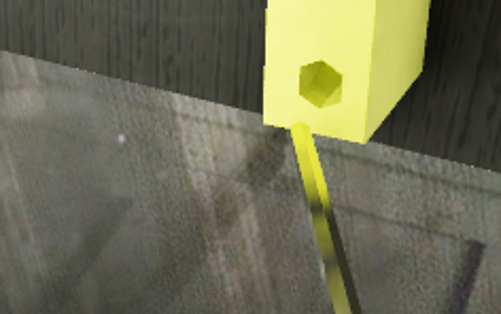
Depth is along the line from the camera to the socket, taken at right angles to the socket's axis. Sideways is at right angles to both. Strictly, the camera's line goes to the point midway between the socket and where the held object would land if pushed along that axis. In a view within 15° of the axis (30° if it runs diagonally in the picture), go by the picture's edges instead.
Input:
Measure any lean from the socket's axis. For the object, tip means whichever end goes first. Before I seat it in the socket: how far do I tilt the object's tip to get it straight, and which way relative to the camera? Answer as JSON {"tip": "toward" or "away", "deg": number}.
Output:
{"tip": "toward", "deg": 21}

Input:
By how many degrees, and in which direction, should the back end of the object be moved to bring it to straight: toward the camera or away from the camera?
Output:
21°, away from the camera

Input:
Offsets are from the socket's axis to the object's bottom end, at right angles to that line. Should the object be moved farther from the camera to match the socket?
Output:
No

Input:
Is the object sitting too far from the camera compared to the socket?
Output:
Yes

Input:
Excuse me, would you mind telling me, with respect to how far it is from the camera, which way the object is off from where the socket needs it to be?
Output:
Too far from the camera

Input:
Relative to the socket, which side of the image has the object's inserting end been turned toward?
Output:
Left

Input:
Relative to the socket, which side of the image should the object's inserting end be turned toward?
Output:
Right

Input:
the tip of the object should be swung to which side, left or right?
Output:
right
